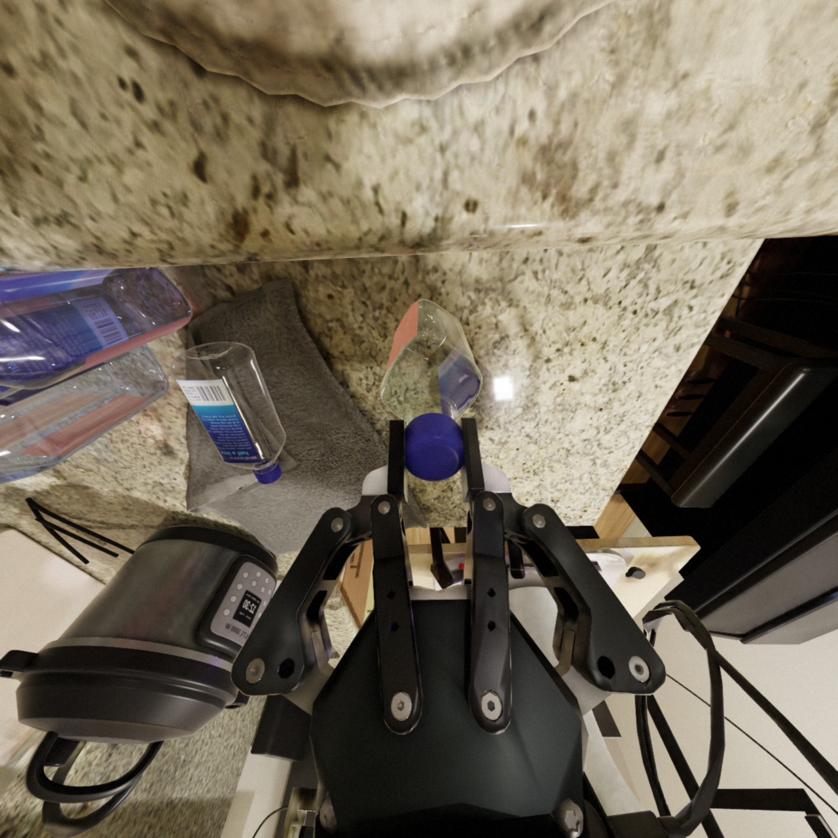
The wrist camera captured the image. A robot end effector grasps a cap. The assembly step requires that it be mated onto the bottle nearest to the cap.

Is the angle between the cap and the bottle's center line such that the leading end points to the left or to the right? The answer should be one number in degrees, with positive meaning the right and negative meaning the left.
0
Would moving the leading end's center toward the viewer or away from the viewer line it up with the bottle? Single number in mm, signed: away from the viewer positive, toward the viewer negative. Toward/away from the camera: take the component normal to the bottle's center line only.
0.3
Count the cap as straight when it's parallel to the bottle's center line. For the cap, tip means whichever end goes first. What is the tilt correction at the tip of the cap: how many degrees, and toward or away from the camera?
3° toward the camera
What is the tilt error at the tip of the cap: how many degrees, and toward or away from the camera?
3° away from the camera
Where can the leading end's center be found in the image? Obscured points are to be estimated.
[432, 437]
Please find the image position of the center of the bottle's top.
[432, 431]
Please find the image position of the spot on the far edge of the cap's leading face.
[433, 459]
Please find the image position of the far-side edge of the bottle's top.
[433, 448]
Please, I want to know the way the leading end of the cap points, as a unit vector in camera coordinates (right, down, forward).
[0.01, -0.53, 0.85]
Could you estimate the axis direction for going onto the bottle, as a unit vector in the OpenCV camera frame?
[0.01, -0.58, 0.81]
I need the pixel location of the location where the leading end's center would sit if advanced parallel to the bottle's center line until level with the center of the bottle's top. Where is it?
[432, 430]
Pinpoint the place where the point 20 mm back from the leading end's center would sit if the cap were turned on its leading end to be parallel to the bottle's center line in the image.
[434, 463]
